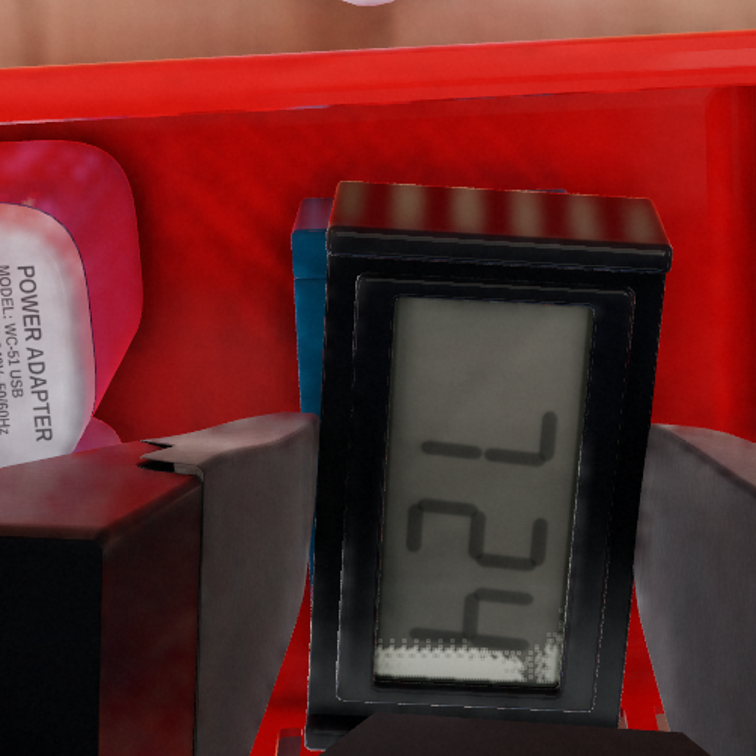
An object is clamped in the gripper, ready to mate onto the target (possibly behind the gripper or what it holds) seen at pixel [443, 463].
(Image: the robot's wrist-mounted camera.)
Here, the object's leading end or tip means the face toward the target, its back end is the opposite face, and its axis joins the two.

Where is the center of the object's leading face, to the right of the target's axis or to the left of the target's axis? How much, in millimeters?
Right, 4.0 mm
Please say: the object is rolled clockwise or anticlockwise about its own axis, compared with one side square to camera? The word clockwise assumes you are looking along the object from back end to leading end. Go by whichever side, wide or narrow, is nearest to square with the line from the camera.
Clockwise
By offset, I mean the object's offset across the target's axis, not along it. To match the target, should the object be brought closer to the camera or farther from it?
Farther
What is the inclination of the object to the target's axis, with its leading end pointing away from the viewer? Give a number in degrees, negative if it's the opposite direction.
-3
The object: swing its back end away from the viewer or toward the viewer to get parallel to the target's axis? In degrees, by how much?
Toward, 3 degrees
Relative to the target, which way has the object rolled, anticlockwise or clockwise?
Clockwise
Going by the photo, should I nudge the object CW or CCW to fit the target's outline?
Nudge it 5° CCW.
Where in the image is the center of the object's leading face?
(477, 438)
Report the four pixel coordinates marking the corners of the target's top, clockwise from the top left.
(287, 230), (581, 219), (588, 681), (313, 693)
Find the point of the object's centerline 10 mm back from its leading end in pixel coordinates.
(479, 486)
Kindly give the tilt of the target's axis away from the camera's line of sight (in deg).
26 degrees
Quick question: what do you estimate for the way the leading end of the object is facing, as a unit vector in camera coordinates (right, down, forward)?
[-0.02, -0.25, 0.97]
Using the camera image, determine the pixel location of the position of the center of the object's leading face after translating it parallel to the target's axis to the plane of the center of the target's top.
(473, 395)
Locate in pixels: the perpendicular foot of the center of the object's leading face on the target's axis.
(444, 511)
